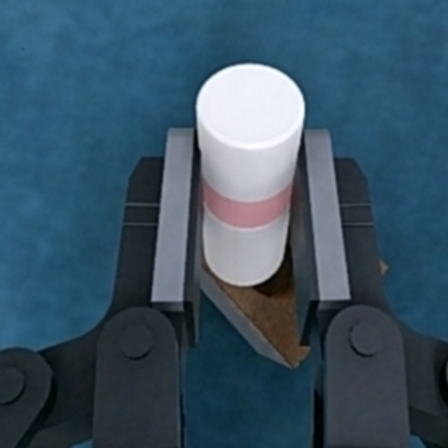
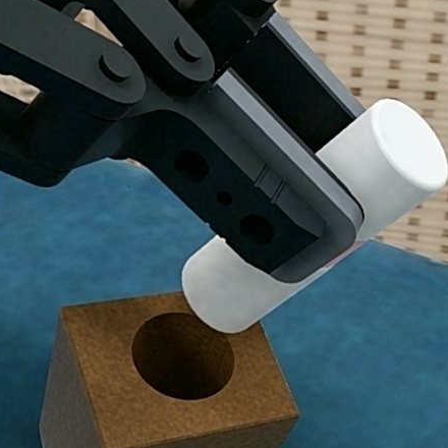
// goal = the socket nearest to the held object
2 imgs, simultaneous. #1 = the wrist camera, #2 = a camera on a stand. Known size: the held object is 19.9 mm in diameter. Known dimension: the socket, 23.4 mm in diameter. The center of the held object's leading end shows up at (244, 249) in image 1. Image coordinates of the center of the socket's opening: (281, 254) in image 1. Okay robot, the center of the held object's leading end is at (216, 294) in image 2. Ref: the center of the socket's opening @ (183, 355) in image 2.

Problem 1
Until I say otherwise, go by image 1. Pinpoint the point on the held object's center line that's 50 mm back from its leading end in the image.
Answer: (249, 134)
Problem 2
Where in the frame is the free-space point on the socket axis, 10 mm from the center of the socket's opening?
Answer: (289, 252)
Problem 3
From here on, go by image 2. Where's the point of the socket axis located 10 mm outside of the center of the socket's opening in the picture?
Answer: (193, 329)
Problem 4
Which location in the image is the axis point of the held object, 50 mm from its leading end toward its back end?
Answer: (374, 172)
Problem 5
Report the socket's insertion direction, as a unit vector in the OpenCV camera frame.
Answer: [-0.26, 0.56, 0.79]
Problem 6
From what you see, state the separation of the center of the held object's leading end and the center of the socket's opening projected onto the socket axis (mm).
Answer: 10.1 mm
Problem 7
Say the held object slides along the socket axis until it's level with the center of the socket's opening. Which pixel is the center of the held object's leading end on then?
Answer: (206, 320)
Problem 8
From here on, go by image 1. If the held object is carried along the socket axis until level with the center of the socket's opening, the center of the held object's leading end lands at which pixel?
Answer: (238, 252)
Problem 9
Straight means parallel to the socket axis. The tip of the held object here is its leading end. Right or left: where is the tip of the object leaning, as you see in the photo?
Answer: right
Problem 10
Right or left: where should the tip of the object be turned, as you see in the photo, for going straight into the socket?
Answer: left
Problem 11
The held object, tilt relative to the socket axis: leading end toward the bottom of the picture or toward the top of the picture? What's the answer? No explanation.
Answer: Down
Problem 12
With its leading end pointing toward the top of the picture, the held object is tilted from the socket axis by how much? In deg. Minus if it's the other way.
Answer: -22
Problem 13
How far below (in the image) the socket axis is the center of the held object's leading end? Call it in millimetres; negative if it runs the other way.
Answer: -0.4
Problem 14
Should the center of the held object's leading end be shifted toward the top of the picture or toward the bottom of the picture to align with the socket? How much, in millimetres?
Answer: Down, 0.4 mm
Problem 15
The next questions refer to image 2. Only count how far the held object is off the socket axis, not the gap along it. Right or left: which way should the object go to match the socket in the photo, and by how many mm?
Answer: Left, 2.0 mm
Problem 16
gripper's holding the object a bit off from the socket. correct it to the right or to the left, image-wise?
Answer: to the left
